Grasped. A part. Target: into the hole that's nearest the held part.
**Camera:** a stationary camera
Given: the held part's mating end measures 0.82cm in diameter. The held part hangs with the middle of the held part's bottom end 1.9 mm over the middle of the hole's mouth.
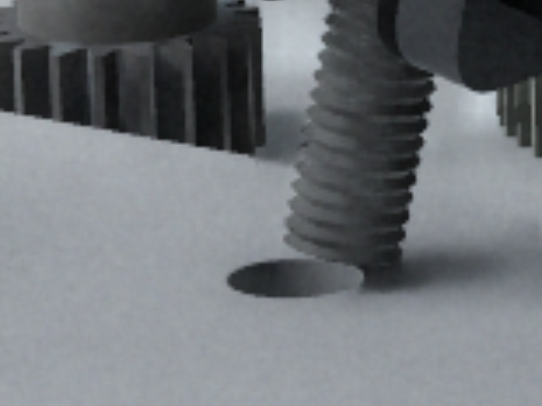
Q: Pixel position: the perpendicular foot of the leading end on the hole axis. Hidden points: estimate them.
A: [294, 249]
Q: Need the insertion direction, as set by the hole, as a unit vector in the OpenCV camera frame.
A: [0.03, 0.95, 0.32]
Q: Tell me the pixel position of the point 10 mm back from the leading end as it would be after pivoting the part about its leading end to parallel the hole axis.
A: [336, 104]
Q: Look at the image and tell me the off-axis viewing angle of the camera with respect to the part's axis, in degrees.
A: 75°
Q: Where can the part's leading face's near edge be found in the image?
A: [342, 264]
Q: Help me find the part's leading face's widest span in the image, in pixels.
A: 122 px
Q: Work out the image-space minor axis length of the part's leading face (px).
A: 32 px
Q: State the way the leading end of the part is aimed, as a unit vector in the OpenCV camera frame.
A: [-0.19, 0.94, 0.29]
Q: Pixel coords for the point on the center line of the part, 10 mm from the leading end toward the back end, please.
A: [369, 105]
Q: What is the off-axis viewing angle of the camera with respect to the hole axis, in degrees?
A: 73°
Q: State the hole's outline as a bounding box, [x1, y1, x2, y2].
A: [228, 257, 362, 296]
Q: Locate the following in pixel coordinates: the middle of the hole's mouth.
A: [295, 276]
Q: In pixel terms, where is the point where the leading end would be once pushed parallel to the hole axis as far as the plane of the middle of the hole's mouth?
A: [341, 275]
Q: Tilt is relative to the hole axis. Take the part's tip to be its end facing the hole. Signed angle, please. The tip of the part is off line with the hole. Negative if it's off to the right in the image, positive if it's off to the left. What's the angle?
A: 13°
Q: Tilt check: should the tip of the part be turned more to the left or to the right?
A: right
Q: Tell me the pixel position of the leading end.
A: [341, 247]
